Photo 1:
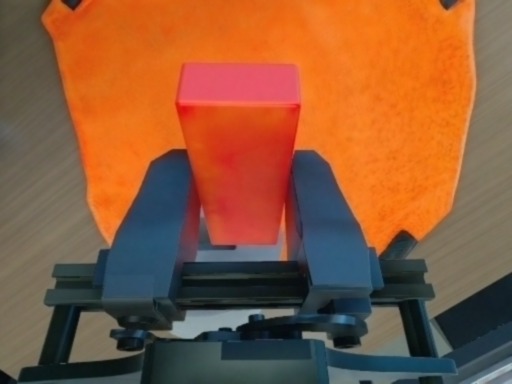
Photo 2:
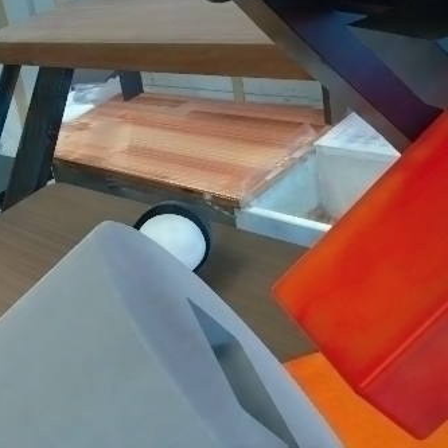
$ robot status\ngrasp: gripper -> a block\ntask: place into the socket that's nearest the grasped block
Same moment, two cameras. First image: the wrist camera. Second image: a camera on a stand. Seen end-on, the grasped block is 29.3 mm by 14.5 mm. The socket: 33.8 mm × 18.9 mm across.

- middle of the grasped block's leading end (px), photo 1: (244, 230)
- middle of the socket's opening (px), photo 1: (202, 233)
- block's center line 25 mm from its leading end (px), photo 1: (243, 204)
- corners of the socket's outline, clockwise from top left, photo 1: (170, 217), (235, 216), (236, 249), (167, 251)
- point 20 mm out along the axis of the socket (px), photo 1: (200, 213)
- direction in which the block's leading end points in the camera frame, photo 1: [-0.01, 0.51, 0.86]
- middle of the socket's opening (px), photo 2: (239, 368)
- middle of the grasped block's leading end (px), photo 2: (334, 358)
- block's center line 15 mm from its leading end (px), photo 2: (400, 294)
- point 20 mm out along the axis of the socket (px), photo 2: (314, 307)
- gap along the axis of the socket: 18.4 mm
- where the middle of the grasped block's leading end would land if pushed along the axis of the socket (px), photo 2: (250, 424)
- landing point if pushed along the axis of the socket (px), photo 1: (242, 248)
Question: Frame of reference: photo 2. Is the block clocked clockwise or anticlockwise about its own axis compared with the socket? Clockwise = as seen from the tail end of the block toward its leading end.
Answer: clockwise
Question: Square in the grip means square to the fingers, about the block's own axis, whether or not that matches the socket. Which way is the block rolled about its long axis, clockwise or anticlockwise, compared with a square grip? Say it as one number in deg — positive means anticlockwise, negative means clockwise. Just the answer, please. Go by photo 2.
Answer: -1
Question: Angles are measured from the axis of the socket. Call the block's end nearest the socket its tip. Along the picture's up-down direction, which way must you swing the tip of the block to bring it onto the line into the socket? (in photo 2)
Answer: Upward
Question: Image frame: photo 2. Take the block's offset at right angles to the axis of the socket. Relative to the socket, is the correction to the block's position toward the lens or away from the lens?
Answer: Away from the lens
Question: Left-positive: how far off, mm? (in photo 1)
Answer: -19.9 mm
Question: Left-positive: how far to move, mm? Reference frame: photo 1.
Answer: 19.9 mm
